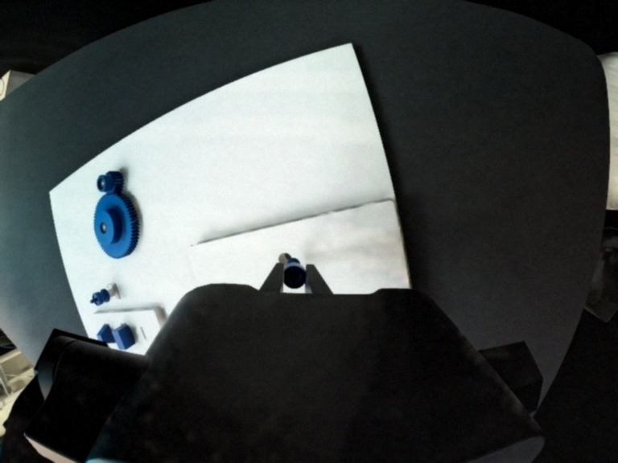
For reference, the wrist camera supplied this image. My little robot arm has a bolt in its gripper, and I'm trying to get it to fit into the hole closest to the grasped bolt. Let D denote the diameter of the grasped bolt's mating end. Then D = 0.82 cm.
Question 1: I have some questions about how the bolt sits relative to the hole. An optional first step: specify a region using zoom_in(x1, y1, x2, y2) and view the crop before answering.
zoom_in(230, 210, 330, 310)
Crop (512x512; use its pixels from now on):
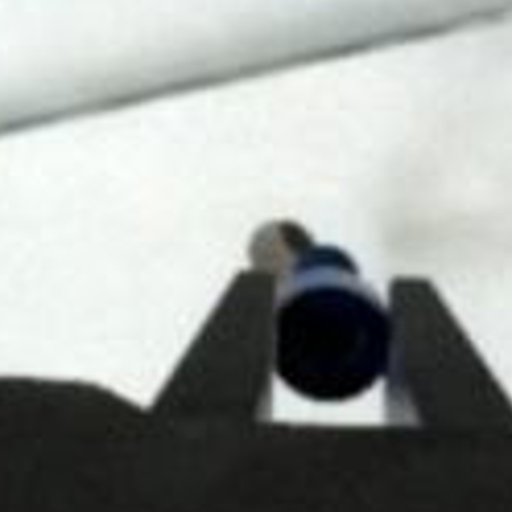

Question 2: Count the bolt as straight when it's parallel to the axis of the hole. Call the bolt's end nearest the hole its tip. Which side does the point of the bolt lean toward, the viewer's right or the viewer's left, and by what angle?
The viewer's left, 15.8°

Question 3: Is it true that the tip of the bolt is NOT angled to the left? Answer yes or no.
no

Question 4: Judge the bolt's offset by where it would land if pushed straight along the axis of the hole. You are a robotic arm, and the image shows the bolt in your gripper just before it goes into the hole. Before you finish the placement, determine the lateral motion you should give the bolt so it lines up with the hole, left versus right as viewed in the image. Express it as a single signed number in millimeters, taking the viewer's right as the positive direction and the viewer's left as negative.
-7.7 mm

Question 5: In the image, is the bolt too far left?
No

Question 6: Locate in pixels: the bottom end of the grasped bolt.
(325, 276)

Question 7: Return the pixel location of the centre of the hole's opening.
(282, 254)

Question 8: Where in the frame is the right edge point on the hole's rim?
(316, 256)

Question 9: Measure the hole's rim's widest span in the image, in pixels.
71 px

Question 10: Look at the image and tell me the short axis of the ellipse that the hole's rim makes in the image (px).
65 px

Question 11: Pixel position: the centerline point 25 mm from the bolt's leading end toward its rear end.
(327, 334)

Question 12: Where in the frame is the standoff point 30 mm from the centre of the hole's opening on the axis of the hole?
(201, 322)

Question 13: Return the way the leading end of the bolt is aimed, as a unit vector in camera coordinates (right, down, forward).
[-0.06, -0.13, 0.99]

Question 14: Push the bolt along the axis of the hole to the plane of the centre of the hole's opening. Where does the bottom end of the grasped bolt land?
(341, 260)

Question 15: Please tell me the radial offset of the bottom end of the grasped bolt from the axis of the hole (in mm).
7.7 mm

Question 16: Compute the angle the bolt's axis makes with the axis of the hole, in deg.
15.9°
